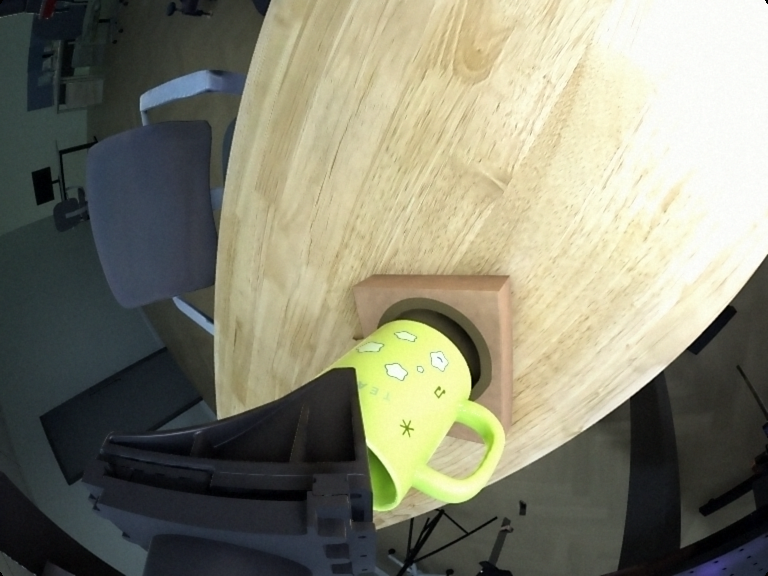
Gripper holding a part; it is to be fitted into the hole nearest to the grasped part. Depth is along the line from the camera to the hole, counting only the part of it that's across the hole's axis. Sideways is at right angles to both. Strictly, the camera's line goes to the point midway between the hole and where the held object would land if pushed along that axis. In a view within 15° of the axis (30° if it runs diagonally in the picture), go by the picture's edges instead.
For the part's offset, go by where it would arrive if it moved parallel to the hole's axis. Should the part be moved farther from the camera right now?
Yes
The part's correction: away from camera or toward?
Away from the camera.
